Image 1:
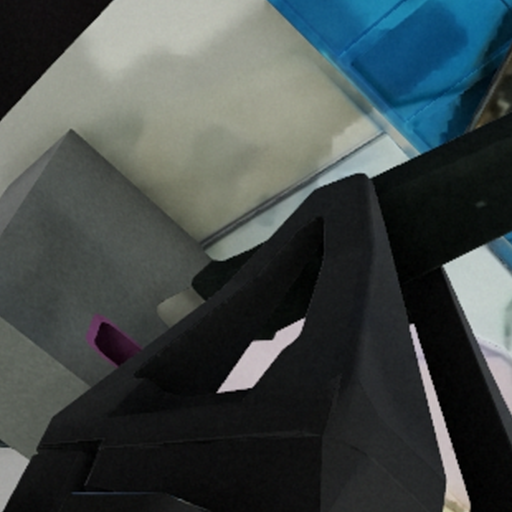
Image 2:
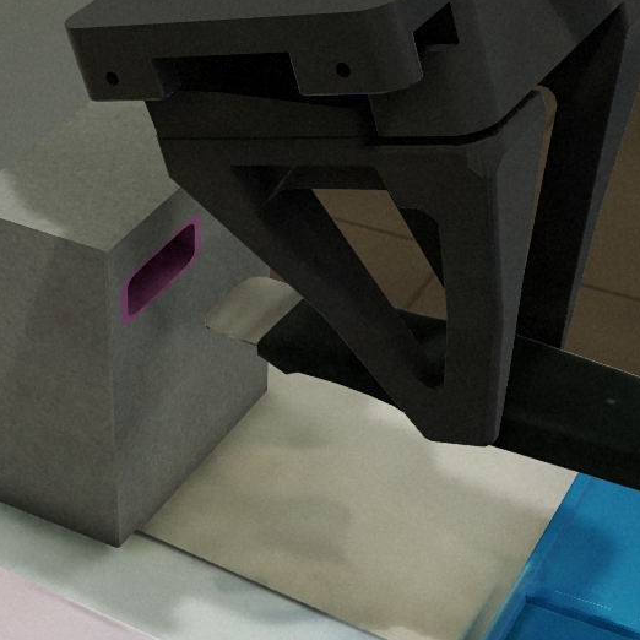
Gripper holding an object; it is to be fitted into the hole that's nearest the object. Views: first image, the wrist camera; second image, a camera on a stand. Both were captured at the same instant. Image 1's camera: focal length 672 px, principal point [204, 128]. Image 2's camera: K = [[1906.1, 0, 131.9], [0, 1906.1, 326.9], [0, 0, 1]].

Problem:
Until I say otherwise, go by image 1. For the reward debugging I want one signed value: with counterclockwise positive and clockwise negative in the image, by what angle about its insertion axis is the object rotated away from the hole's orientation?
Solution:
2°

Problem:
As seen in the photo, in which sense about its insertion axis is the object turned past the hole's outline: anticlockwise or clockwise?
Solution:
anticlockwise

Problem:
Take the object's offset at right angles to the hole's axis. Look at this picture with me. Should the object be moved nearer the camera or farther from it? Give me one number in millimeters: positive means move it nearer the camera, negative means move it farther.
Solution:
+2.0 mm

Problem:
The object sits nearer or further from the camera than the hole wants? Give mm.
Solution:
Further, 2.0 mm.

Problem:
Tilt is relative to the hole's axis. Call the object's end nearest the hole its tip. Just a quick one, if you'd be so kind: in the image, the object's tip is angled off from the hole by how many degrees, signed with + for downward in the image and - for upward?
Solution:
-6°

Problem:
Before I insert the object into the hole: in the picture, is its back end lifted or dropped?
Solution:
Dropped

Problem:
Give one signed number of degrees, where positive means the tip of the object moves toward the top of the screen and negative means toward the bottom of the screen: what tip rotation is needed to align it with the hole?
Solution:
-6
